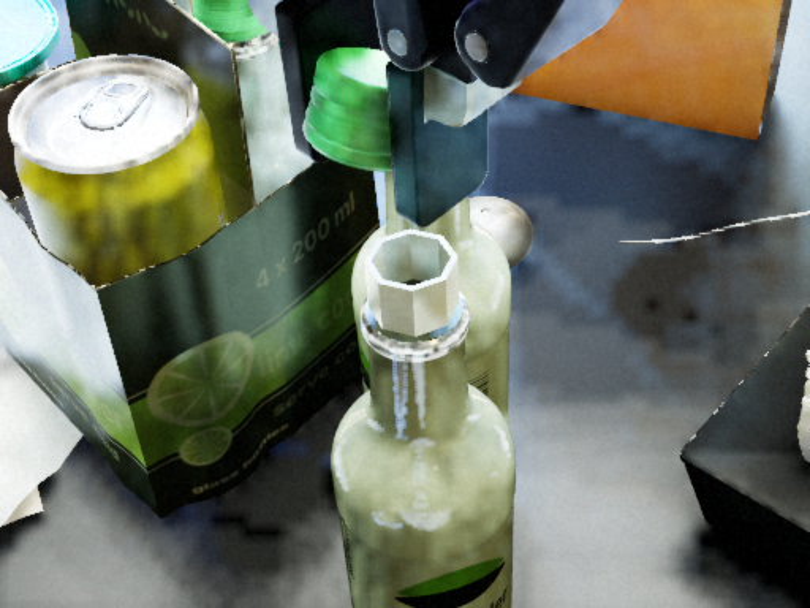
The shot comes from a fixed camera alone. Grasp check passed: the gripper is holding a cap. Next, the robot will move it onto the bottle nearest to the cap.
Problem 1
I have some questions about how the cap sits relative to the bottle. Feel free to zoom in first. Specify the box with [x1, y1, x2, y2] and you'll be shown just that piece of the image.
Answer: [170, 30, 590, 450]
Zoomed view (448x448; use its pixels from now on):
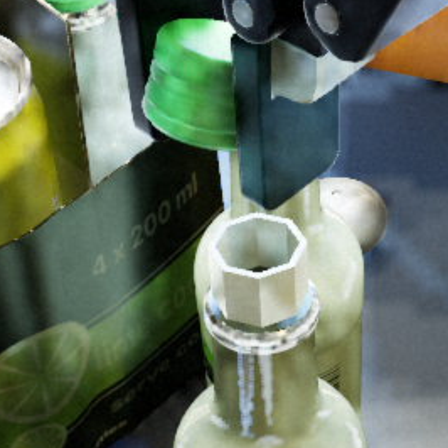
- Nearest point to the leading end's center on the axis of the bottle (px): (249, 119)
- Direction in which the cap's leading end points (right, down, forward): [-0.22, 0.86, 0.46]
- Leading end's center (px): (207, 126)
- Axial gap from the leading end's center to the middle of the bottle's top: 31.7 mm
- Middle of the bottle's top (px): (257, 244)
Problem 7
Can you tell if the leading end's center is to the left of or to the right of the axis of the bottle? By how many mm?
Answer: Left, 8.1 mm
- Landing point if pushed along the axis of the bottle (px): (218, 251)
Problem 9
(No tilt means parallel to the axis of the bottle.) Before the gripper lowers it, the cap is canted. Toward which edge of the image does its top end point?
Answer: Right
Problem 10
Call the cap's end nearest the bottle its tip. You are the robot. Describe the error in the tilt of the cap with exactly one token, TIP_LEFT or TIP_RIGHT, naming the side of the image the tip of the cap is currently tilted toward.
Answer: TIP_LEFT
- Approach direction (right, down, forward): [0.05, 0.73, 0.68]
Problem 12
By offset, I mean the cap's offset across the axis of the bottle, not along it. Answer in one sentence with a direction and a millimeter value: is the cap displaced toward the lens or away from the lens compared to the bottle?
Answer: It is displaced 1.3 mm toward the lens.
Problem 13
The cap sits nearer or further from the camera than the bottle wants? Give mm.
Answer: Nearer, 1.3 mm.
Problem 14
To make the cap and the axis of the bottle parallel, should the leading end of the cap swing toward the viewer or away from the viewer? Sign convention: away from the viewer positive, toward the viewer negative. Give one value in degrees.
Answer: 14
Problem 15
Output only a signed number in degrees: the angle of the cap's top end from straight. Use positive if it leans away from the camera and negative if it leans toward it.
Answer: 14
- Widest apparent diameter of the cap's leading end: 134 px
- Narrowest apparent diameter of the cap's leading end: 48 px
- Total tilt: 21 deg
